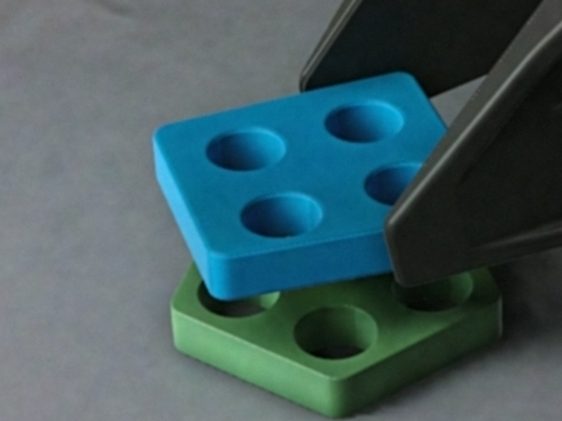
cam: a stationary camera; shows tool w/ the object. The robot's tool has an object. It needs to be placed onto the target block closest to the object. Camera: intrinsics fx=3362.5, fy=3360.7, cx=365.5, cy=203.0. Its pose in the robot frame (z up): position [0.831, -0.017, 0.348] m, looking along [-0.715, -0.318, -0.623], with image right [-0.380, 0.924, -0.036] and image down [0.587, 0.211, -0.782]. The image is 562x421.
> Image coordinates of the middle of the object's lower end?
(320, 210)
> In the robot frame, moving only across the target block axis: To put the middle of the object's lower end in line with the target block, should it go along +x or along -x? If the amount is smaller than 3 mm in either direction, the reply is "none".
none
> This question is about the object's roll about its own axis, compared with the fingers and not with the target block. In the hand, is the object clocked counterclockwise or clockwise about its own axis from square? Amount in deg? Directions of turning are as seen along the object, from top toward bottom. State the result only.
0°
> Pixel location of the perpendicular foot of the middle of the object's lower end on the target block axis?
(333, 214)
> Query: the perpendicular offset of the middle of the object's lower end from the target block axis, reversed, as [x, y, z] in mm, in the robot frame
[0.3, 2.3, 0.0]
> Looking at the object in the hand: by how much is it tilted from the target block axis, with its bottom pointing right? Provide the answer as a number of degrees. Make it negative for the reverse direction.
0
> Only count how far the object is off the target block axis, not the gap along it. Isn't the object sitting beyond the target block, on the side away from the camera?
Yes
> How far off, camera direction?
1.2 mm too far from the camera.
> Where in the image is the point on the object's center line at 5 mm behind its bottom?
(318, 183)
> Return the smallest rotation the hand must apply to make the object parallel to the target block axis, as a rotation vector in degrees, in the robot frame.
[-2, 4, 0]
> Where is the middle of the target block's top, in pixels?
(336, 268)
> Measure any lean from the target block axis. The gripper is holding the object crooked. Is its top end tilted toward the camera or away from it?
away
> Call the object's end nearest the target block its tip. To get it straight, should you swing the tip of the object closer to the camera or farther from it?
farther
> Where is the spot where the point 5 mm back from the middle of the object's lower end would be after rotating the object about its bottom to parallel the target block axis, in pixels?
(318, 184)
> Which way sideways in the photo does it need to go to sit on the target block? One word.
right
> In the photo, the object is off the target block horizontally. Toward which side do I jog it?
The right side
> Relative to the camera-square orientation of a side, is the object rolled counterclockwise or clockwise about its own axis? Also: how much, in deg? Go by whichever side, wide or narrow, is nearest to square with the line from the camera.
Counterclockwise, 15°
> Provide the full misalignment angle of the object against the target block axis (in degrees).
4°
